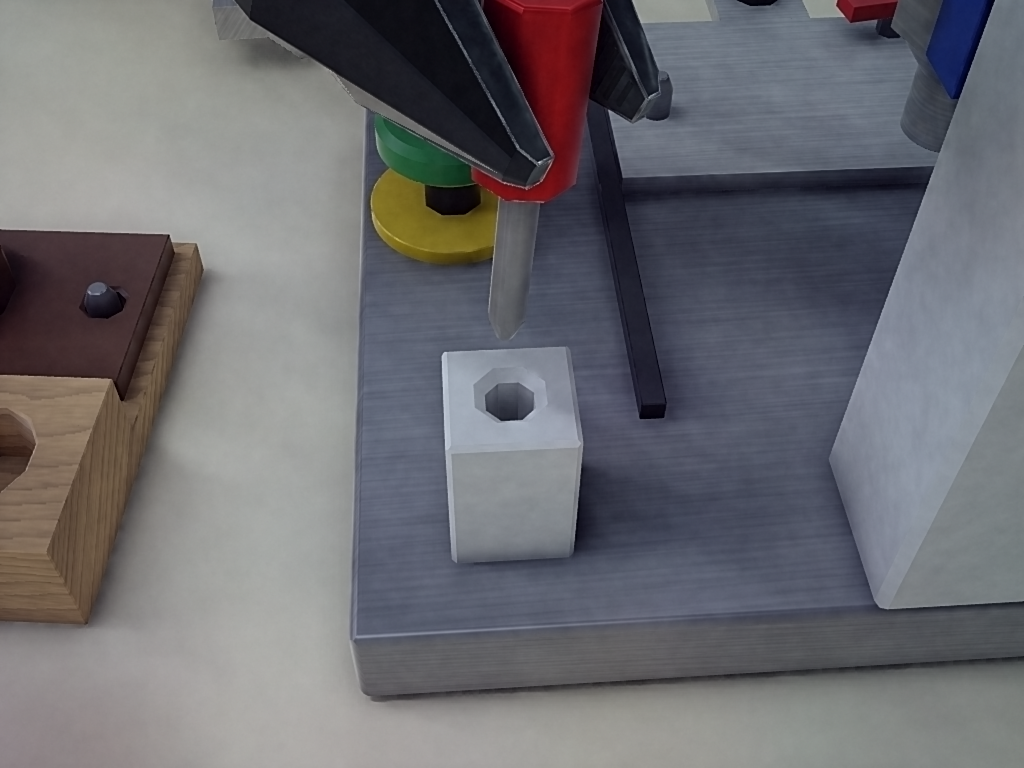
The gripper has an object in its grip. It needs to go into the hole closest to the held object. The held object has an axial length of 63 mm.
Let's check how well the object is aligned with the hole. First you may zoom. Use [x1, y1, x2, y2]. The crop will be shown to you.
[340, 130, 710, 500]
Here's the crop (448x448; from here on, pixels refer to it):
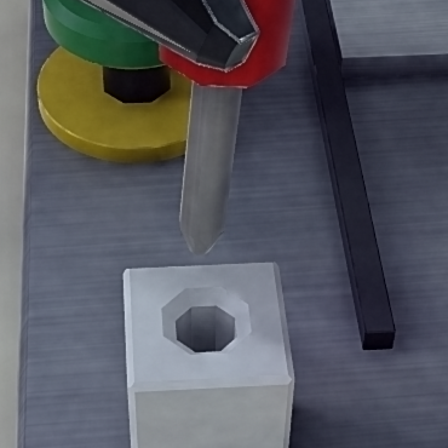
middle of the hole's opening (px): (206, 320)
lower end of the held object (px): (199, 250)
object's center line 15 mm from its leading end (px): (208, 167)
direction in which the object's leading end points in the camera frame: [-0.08, 0.69, 0.72]
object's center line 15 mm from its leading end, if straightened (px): (199, 170)
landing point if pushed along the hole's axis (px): (198, 325)

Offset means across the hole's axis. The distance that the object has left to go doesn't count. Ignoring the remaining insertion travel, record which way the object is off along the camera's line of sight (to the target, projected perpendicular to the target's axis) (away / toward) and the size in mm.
Toward, 1 mm

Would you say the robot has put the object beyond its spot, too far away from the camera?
No

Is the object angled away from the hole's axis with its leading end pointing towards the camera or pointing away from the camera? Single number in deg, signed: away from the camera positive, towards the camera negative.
-2

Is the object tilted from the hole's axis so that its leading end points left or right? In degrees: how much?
4° left
